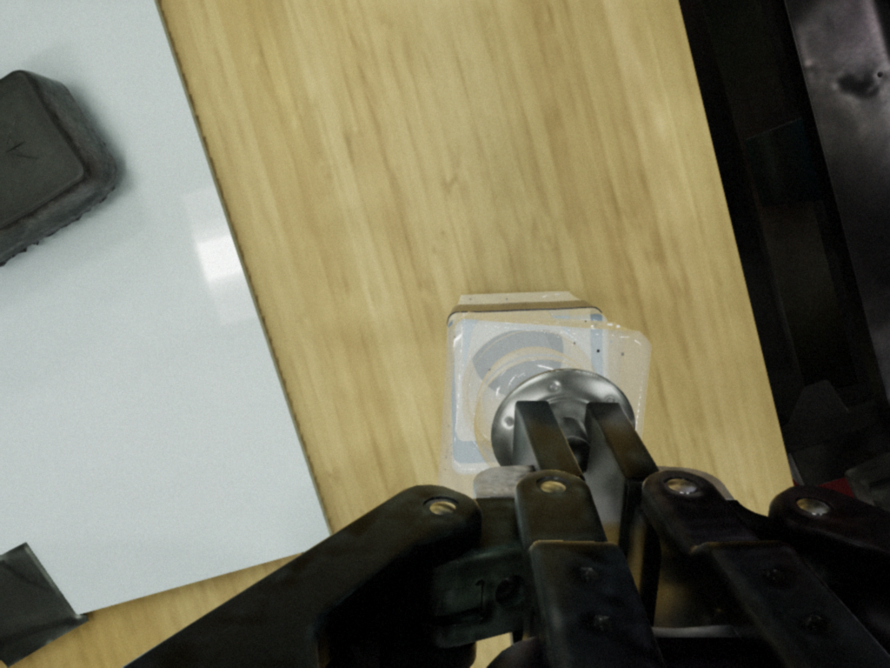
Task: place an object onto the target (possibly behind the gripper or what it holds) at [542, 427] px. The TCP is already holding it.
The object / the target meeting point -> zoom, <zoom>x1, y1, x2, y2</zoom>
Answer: <zoom>380, 248, 800, 668</zoom>
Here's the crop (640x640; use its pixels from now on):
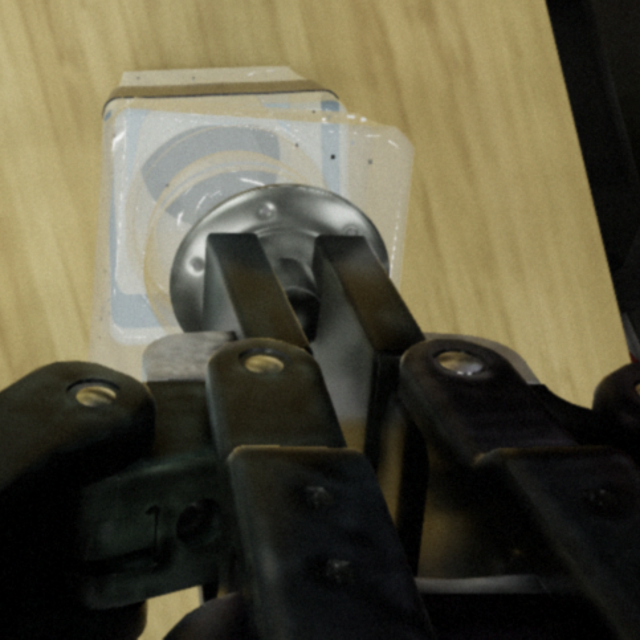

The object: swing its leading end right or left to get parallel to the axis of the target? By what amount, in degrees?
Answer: 4 deg right

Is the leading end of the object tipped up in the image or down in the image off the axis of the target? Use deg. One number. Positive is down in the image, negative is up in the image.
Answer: -18

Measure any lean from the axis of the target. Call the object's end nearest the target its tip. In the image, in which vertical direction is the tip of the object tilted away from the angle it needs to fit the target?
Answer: Up

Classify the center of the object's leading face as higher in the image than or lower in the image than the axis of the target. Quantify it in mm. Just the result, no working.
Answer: 0.5 mm higher
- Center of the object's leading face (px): (279, 280)
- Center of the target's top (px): (247, 272)
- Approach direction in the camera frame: [0.06, -0.11, 0.99]
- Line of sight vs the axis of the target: 13 deg

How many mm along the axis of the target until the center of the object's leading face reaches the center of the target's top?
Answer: Unclear from nearly end-on: probably 0 to 16 mm. A side view would help.
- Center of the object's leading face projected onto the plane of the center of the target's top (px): (274, 270)
